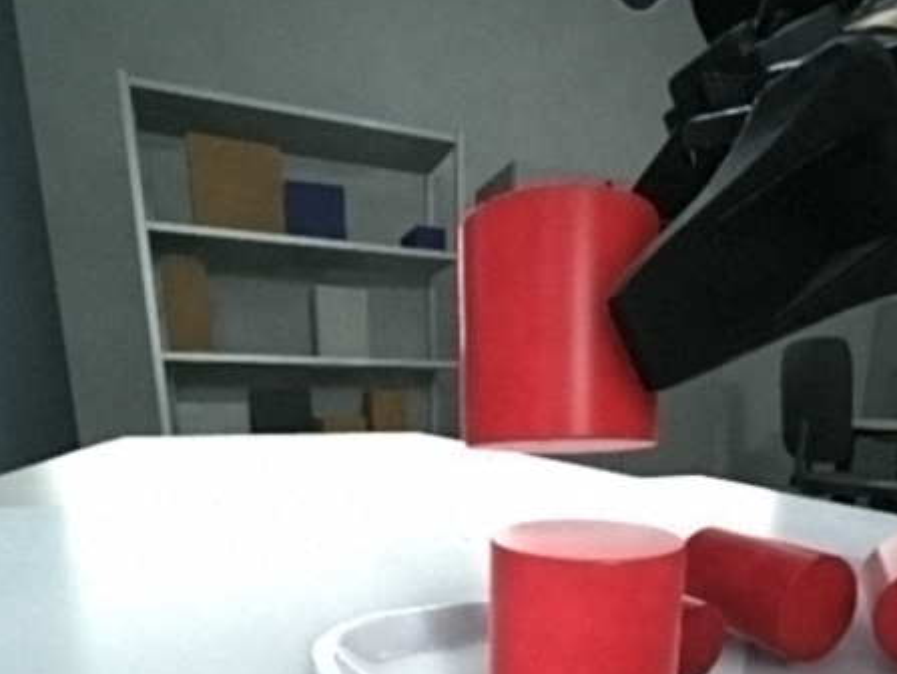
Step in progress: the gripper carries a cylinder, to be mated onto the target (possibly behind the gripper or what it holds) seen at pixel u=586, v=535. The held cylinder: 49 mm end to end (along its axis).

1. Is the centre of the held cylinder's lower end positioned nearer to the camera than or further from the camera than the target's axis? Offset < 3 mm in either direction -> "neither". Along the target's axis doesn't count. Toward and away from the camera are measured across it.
further
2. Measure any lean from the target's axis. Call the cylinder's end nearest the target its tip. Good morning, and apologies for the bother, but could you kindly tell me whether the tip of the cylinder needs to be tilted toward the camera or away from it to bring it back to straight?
Away
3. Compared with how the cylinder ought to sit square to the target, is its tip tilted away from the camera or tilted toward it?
Toward it
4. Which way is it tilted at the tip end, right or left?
right
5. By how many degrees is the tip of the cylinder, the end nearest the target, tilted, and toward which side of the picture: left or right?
2.3° to the right
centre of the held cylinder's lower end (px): (559,447)
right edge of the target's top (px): (686,538)
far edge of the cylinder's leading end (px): (561,453)
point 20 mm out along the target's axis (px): (589,448)
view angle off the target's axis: 77.7 degrees
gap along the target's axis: 19.6 mm
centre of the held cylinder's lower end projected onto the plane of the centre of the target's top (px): (556,528)
